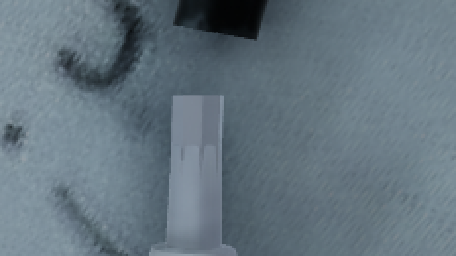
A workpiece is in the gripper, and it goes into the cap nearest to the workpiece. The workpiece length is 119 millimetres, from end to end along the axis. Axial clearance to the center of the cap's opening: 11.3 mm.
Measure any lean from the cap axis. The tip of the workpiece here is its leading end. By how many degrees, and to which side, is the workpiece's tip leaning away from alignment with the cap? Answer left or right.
11.8 degrees, left

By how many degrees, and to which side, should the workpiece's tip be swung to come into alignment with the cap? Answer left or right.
11.8 degrees, right

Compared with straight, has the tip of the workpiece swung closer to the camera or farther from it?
farther

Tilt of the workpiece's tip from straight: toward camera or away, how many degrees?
Away, 4.6°

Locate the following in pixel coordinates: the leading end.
[198, 95]

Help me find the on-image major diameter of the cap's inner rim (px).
58

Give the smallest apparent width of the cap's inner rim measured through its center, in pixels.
0

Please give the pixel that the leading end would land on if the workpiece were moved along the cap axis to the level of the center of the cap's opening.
[213, 32]

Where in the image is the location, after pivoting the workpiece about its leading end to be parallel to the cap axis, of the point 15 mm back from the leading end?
[178, 176]
